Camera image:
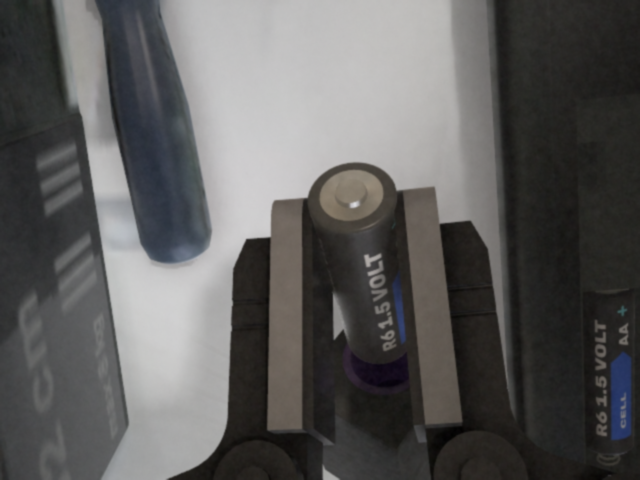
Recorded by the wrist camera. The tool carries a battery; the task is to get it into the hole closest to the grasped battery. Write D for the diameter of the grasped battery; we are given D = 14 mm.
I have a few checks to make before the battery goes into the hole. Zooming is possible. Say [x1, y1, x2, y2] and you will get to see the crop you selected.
[140, 50, 520, 430]
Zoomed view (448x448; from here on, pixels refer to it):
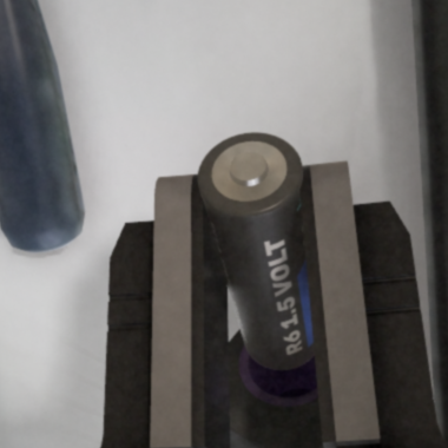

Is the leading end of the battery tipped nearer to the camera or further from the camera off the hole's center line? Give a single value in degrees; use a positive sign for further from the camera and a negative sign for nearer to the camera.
7.9

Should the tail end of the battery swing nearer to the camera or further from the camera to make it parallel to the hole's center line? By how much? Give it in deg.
Further, 7.9°

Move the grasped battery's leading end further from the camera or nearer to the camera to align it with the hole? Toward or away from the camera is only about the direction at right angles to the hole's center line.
Nearer

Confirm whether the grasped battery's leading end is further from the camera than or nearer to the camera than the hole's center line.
Further
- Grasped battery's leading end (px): [282, 335]
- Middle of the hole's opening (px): [288, 361]
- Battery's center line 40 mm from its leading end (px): [256, 207]
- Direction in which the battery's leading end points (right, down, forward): [0.16, 0.56, 0.81]
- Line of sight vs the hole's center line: 33.2°
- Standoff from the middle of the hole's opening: 4.7 mm
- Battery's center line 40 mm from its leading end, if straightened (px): [252, 178]
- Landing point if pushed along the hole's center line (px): [285, 350]
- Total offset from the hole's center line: 2.4 mm
